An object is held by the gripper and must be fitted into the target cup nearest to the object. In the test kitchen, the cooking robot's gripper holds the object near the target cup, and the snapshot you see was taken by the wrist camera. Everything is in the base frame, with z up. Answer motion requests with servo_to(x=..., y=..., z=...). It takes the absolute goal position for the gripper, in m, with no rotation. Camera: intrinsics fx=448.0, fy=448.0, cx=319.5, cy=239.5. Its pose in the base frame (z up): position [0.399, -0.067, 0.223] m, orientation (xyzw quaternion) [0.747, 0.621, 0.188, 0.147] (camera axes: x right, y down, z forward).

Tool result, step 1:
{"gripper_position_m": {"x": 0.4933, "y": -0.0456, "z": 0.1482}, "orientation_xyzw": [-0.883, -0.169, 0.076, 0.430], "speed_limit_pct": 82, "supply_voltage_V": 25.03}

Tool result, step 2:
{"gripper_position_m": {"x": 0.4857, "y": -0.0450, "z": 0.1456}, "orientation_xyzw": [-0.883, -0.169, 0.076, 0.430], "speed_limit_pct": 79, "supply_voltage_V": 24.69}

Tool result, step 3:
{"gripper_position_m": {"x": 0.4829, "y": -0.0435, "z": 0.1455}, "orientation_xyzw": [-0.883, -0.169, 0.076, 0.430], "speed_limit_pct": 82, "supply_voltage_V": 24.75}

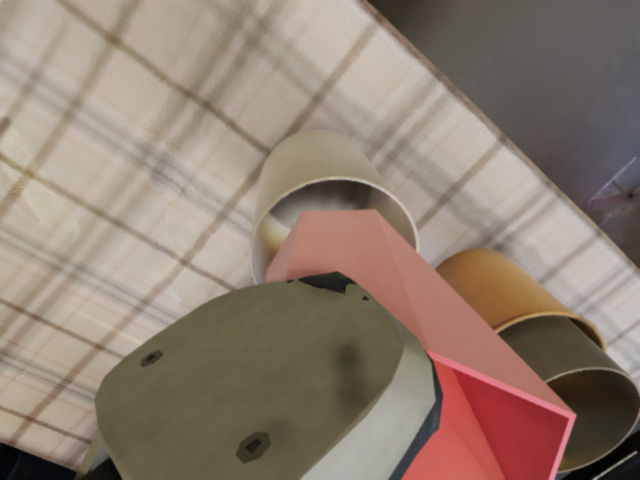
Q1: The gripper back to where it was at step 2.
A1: servo_to(x=0.4857, y=-0.0450, z=0.1456)
